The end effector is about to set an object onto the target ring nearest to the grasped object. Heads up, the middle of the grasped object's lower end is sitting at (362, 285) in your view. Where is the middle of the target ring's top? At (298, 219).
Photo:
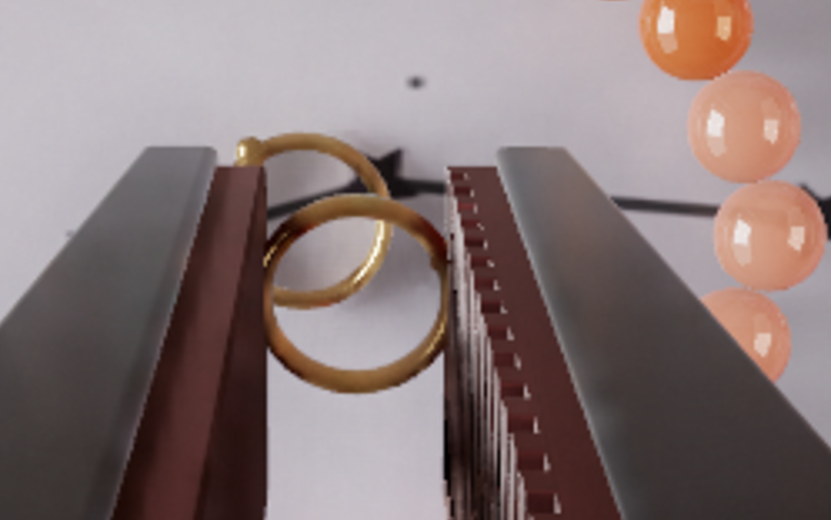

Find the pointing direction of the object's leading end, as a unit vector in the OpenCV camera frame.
[-0.03, -0.33, 0.94]
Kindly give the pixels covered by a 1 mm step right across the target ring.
14.5
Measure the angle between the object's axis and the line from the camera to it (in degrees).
21°
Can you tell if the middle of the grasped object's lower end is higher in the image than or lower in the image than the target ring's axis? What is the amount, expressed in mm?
0 mm
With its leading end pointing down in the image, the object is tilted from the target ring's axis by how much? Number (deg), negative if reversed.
-7
